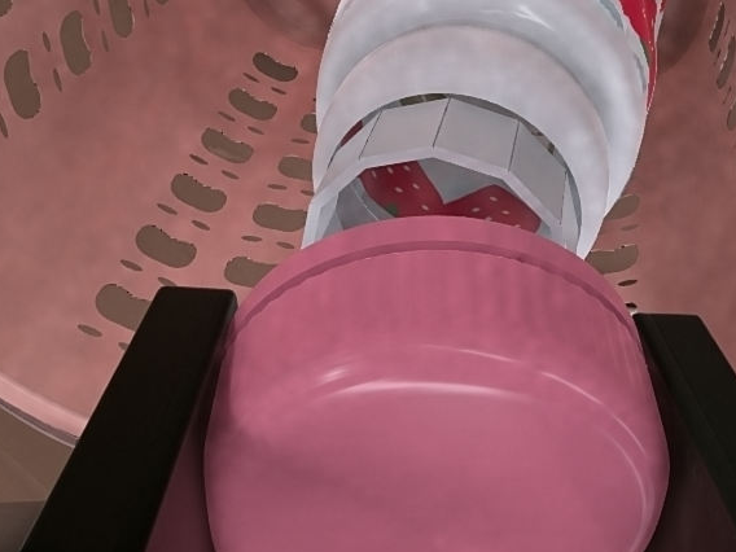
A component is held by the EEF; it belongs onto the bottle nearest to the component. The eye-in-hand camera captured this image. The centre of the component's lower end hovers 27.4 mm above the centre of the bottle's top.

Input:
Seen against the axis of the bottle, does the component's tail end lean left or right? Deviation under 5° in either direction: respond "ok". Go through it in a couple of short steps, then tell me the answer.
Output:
Leading end at (434, 389)
10 mm back along its center line: (437, 470)
If it were straight, that would be at (416, 466)
The difference has a component of 20.6 px right
At about 11.37 px/mm, that's 20.6 / 11.37 = 1.8 mm
Its tail end leans asin(1.8 / 10) = 10° that way, so its leading end points left
So: right
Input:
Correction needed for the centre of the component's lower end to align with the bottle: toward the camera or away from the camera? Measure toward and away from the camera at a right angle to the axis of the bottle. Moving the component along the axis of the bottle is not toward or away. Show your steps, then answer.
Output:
Leading end at (434, 389), bottle at (435, 274)
Gap along the axis ≈ 27.4 mm
Pushed straight on, it lands at (471, 236)
Its miss has a component of 46.0 px toward the camera
Scale that way ≈ 6.73 px/mm
Offset = 46.0 / 6.73 = 6.8 mm
So: away
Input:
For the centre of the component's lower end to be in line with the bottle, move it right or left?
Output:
left
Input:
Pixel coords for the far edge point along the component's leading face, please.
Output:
(400, 516)
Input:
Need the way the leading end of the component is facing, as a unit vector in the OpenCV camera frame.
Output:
[-0.06, -0.67, 0.74]
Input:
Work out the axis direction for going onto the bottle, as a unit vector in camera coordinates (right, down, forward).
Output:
[0.11, -0.63, 0.77]
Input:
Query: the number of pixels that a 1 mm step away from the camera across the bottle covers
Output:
6.5
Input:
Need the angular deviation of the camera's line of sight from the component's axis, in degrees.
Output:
45°
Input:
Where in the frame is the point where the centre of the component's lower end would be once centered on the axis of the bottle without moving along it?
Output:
(391, 429)
